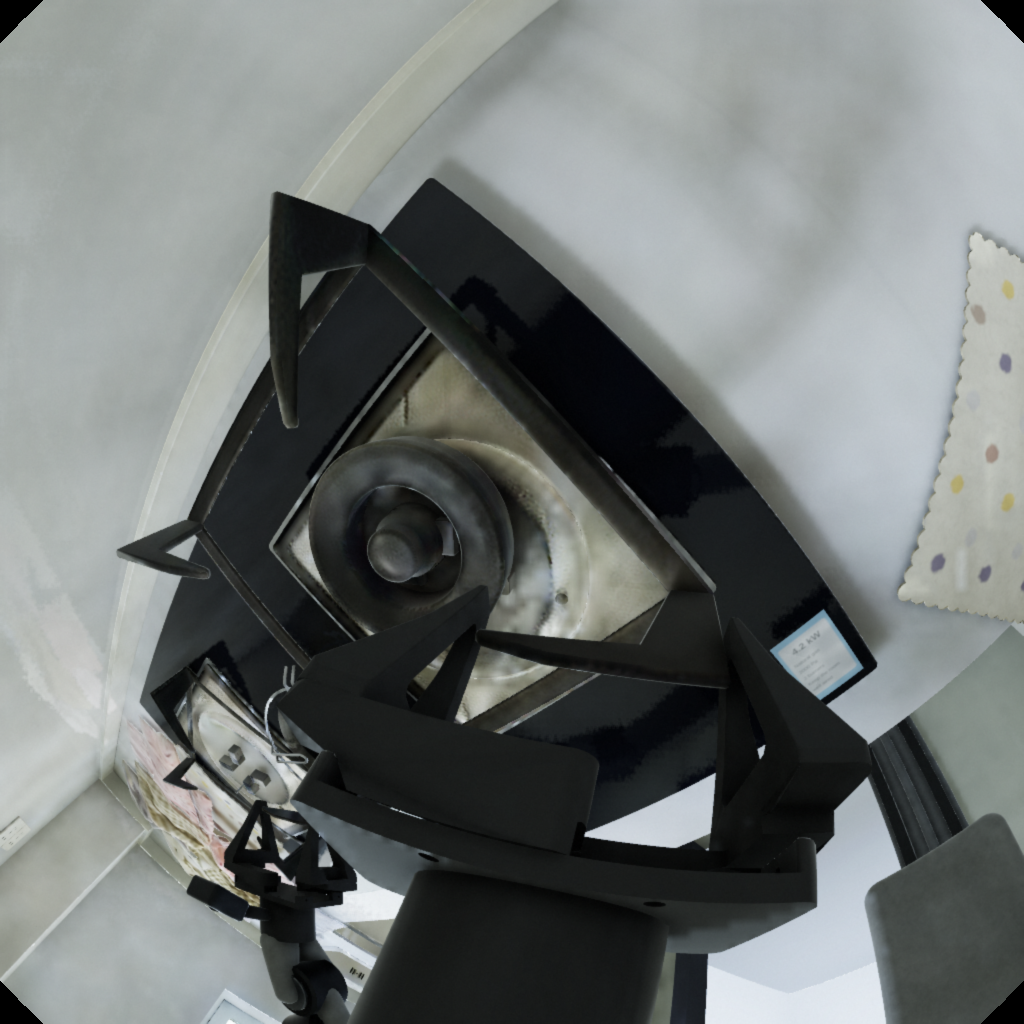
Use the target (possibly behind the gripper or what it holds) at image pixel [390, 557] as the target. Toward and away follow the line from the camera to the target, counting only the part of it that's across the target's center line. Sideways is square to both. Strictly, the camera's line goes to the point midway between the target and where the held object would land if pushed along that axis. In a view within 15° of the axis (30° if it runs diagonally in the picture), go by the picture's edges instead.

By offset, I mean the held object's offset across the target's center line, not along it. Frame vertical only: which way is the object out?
Toward the top
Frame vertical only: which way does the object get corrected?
Toward the bottom
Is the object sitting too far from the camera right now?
No
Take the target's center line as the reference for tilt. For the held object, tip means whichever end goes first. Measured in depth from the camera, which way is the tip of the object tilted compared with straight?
Toward the camera
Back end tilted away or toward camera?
away
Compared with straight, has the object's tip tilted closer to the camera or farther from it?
Closer to the camera.
